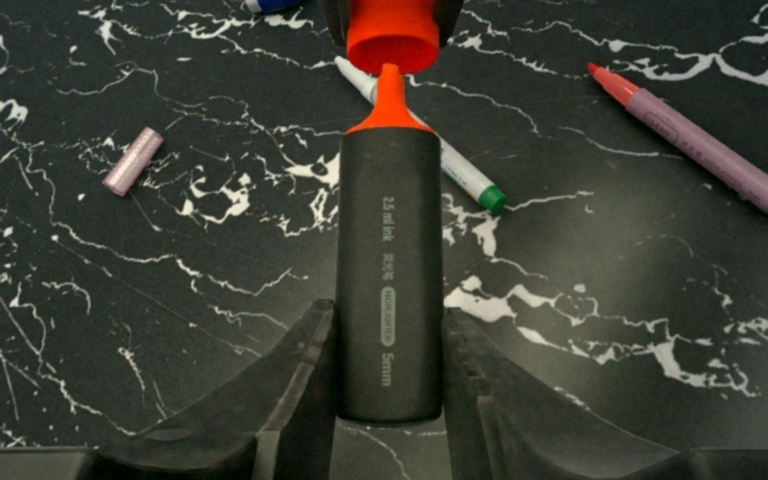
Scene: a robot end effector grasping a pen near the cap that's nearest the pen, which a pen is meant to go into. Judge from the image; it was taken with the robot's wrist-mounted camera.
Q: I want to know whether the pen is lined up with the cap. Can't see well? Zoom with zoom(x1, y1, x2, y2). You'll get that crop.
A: zoom(300, 0, 490, 190)
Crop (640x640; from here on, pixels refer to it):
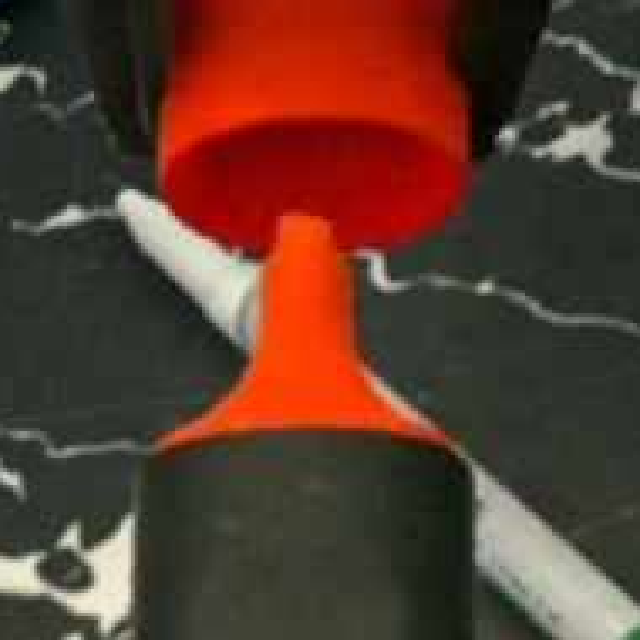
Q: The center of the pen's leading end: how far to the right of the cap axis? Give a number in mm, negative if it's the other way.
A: -1
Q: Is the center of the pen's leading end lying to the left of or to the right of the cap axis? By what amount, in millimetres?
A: 1 mm left
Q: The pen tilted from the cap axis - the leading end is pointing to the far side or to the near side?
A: Near side
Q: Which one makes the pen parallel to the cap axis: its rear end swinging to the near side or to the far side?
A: Near side
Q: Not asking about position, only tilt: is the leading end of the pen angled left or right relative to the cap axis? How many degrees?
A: 1.1° left
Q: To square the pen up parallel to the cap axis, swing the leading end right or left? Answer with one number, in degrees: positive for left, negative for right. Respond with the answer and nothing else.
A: -1.1
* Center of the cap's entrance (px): (311, 187)
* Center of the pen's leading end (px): (304, 213)
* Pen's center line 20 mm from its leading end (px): (303, 408)
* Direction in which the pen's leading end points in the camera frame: [0.01, -0.92, 0.39]
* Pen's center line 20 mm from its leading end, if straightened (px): (299, 395)
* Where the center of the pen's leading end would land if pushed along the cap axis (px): (305, 188)
